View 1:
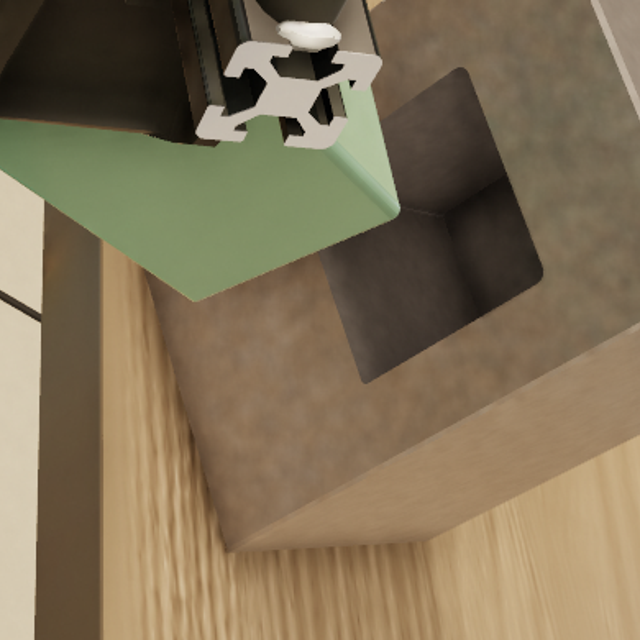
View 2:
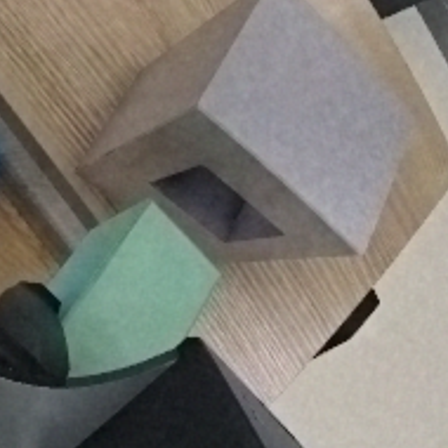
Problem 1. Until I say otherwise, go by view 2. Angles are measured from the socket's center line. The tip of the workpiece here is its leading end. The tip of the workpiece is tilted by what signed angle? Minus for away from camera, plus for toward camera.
-19°
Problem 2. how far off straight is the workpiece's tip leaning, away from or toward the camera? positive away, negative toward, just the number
+19°
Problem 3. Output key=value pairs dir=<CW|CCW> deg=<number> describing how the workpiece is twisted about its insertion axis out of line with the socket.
dir=CW deg=2
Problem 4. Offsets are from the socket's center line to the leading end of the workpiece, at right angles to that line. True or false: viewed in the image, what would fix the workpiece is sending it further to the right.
True
